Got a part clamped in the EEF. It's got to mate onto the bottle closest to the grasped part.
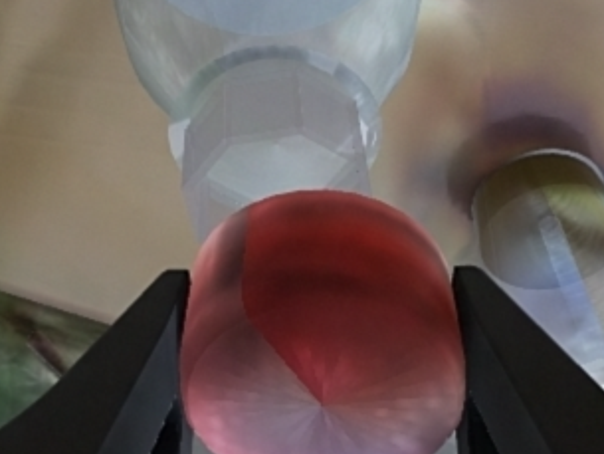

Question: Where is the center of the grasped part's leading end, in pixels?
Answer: [320, 295]
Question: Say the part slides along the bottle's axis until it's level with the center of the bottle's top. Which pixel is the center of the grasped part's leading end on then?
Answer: [311, 202]
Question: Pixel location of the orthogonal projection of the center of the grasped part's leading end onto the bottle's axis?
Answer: [283, 295]
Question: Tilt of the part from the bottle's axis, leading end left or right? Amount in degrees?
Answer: 3.1° right
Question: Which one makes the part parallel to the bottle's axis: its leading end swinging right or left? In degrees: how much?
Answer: 3.1° left
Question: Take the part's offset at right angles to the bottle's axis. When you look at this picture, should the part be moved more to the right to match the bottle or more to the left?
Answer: left
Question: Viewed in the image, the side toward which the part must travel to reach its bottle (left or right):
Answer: Left
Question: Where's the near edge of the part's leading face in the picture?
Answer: [314, 188]
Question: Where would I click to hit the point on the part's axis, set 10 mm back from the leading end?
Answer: [322, 356]
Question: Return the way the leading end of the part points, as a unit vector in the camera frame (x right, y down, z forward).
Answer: [0.03, -0.51, 0.86]
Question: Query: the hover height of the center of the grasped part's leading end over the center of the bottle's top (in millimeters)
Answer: 17
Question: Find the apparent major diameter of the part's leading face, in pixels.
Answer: 260
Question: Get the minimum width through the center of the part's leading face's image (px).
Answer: 197
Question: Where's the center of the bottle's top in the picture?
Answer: [278, 203]
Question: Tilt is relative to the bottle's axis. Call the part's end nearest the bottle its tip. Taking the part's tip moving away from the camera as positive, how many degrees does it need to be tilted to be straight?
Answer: -5.2°
